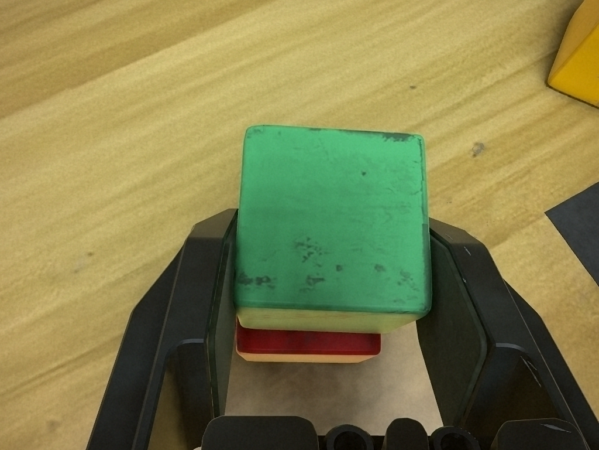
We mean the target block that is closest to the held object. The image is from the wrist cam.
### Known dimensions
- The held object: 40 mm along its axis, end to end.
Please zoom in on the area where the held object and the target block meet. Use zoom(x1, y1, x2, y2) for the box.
zoom(200, 120, 530, 450)
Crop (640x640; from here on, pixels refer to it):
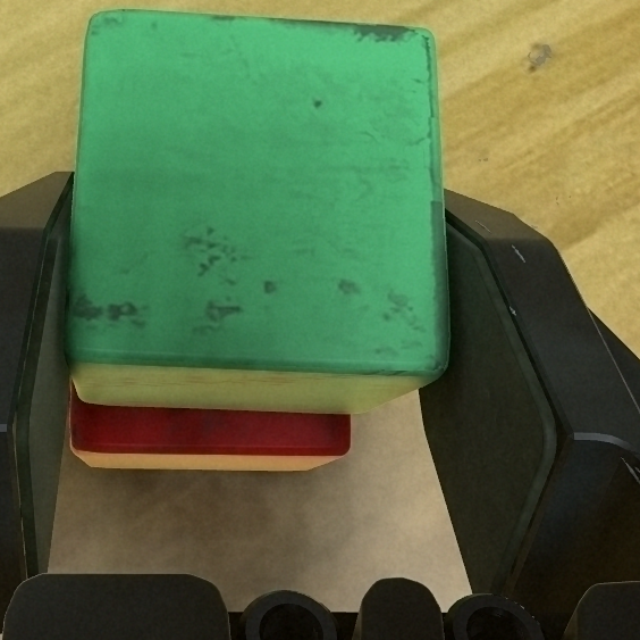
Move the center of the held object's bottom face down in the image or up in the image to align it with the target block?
Down
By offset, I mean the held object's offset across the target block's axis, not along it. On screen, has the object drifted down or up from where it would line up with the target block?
Up
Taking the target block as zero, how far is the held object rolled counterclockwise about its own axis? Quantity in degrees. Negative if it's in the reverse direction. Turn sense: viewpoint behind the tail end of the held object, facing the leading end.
-1
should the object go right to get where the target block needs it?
no
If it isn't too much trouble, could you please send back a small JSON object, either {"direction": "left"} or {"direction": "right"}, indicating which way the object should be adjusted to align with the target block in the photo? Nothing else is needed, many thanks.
{"direction": "left"}
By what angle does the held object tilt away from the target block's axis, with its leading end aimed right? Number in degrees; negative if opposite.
-1
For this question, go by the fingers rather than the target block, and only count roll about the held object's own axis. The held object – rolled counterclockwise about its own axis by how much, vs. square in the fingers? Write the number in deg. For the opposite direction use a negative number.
-1
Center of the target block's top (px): [212, 313]
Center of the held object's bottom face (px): [226, 270]
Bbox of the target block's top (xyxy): [66, 179, 355, 456]
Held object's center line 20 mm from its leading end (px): [241, 232]
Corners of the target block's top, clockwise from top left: [79, 179], [344, 185], [355, 456], [66, 453]
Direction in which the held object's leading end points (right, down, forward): [-0.06, 0.30, 0.95]
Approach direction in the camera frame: [-0.04, 0.31, 0.95]
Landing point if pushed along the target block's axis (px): [224, 274]
